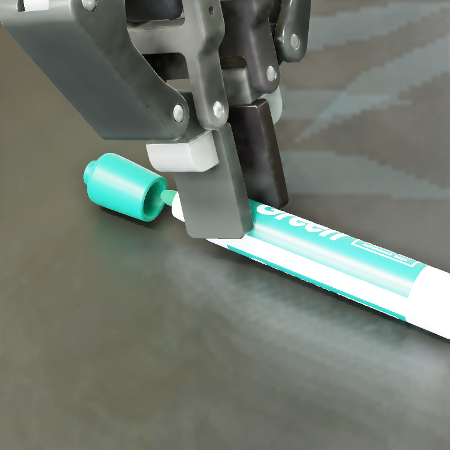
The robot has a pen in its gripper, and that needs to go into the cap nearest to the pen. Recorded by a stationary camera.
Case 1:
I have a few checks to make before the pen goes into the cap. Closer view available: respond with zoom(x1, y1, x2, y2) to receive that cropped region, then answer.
zoom(110, 150, 210, 250)
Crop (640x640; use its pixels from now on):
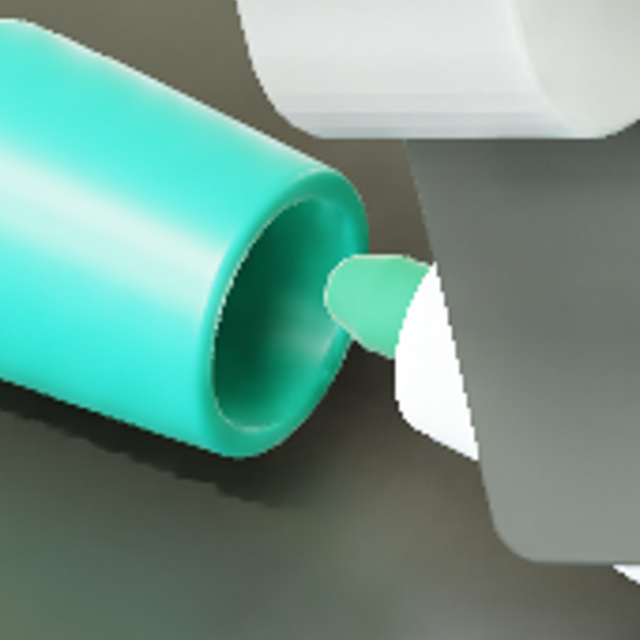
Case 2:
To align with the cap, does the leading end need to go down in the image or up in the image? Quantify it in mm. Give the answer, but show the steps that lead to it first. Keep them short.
Leading end at [339, 284], cap at [285, 314]
Gap along the axis ≈ 2.3 mm
Pushed straight in, it lands at [303, 271]
Its miss has a component of 46.2 px up in the image
Scale that way ≈ 19.1 px/mm
Offset = 46.2 / 19.1 = 2.4 mm
Answer: Down, 2.4 mm
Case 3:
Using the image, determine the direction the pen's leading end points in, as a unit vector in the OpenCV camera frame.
[-0.84, -0.33, 0.43]
